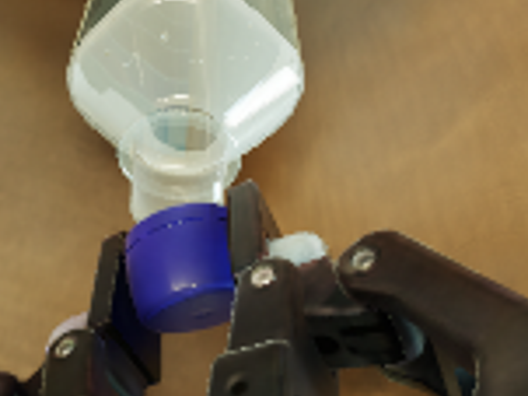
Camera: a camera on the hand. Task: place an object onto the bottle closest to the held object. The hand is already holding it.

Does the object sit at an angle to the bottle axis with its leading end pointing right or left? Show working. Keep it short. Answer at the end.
Leading end at (181, 231)
20 mm back along its center line: (200, 306)
If it were straight, that would be at (178, 300)
The difference has a component of 23.4 px right
At about 4.41 px/mm, that's 23.4 / 4.41 = 5.3 mm
Its tail end leans asin(5.3 / 20) = 15° that way, so its leading end points left
So: left

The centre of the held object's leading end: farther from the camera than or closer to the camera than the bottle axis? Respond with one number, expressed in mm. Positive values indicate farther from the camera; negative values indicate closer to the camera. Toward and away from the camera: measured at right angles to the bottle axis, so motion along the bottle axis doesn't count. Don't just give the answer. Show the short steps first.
Leading end at (181, 231), bottle at (176, 211)
Gap along the axis ≈ 6.2 mm
Pushed straight on, it lands at (182, 211)
Its miss has a component of 0.0 px farther from the camera
Scale that way ≈ 2.57 px/mm
Offset = 0.0 / 2.57 = 0.0 mm
So: 0.0

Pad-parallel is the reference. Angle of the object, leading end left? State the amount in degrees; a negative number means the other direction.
-1

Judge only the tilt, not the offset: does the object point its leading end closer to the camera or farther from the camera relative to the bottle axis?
closer

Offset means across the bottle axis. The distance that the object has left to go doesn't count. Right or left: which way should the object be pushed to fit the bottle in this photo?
It should be pushed to the left.

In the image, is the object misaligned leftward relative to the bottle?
No
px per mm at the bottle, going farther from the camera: 2.6
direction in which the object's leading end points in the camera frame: [-0.23, -0.81, 0.53]
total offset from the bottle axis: 1.7 mm
